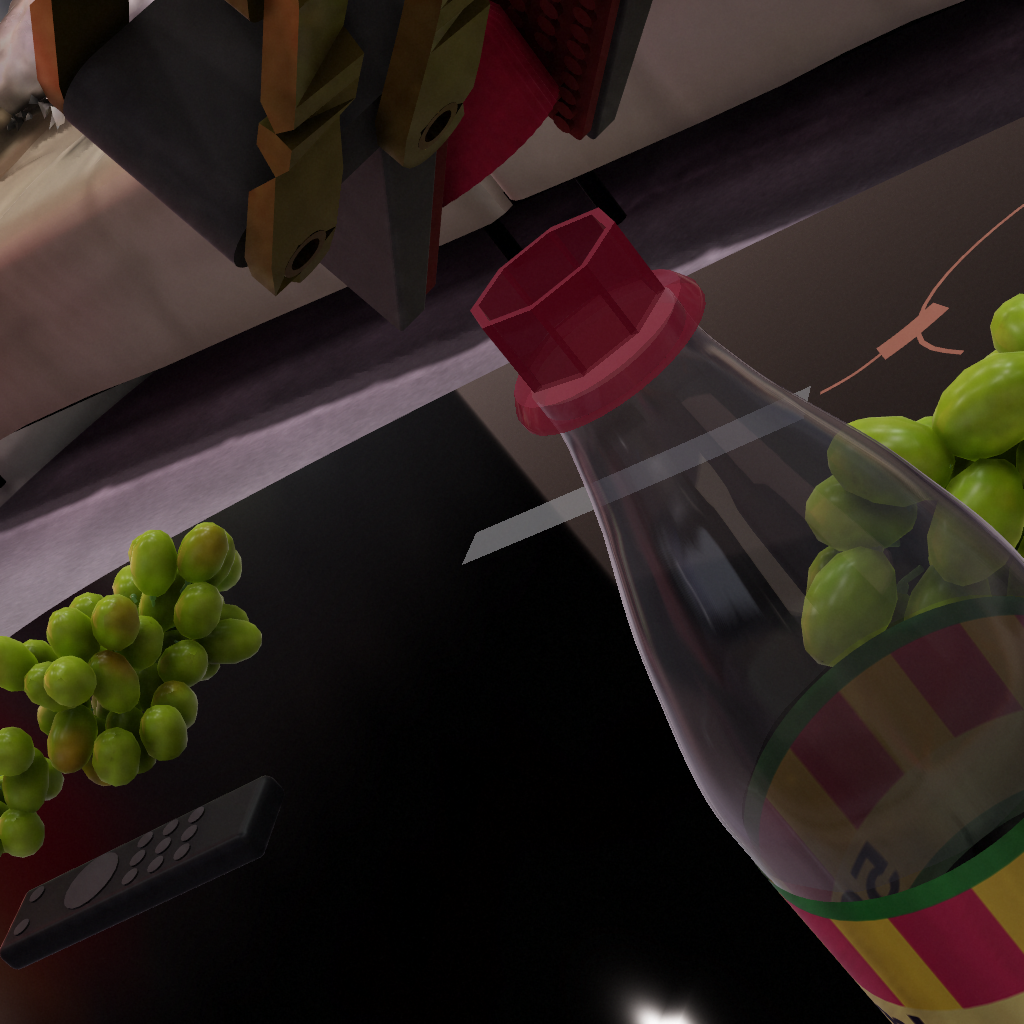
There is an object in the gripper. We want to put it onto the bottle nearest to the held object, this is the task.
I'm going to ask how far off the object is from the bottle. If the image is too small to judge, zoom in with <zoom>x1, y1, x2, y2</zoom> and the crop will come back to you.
<zoom>350, 30, 820, 500</zoom>
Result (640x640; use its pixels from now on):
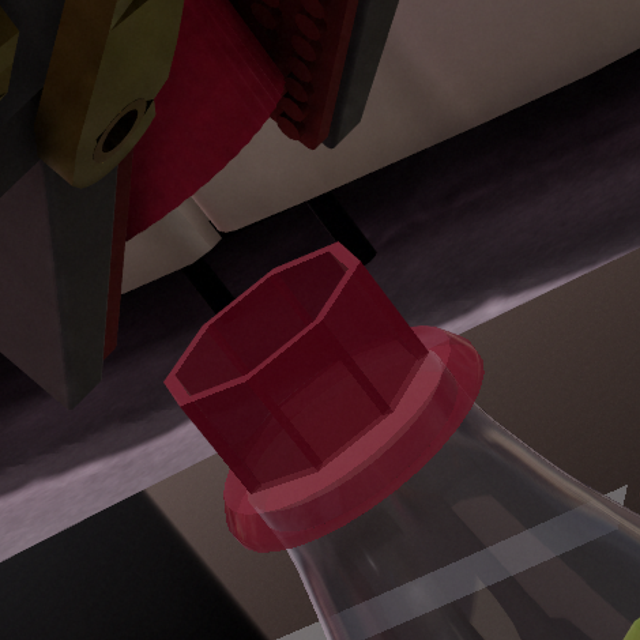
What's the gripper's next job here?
Shift the object 1 mm left and 3 mm away from the camera. Then guide it straight on.
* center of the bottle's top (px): (260, 322)
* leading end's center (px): (159, 169)
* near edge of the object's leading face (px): (184, 201)
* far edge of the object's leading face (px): (136, 141)
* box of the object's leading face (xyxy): [37, 70, 284, 271]
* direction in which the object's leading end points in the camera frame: [0.59, 0.71, 0.39]
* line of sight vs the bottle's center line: 72 deg
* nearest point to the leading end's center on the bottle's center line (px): (142, 172)
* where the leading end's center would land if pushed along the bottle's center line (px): (277, 321)
